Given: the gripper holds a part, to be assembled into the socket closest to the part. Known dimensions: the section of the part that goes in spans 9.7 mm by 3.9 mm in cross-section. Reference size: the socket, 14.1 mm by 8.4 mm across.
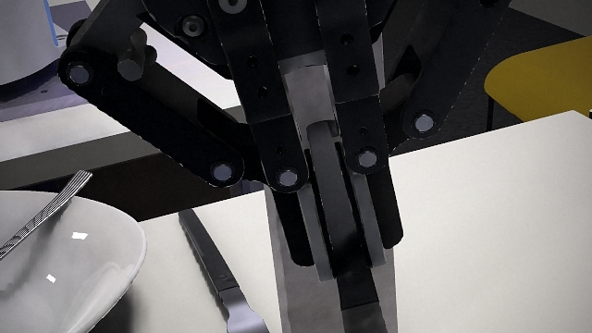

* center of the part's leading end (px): [317, 125]
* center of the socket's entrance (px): [323, 129]
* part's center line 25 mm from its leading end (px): [324, 157]
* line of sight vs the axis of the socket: 27°
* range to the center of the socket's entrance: 35.1 cm
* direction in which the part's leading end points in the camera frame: [-0.09, -0.53, 0.84]
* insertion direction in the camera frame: [-0.22, -0.41, 0.89]
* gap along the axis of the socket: 2.3 mm
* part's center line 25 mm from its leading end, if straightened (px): [333, 149]
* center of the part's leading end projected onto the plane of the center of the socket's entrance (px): [315, 123]
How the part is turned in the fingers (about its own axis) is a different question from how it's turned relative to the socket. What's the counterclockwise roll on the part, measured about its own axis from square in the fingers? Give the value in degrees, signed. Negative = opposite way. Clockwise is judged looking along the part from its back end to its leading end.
1
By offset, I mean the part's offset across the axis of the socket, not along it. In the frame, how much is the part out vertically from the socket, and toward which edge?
3.2 mm, toward the top edge
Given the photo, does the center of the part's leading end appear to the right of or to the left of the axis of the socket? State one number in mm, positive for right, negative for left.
-3.2
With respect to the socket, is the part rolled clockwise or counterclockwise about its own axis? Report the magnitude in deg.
counterclockwise, 9°
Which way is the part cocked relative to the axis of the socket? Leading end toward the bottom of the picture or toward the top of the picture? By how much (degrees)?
up, 8°
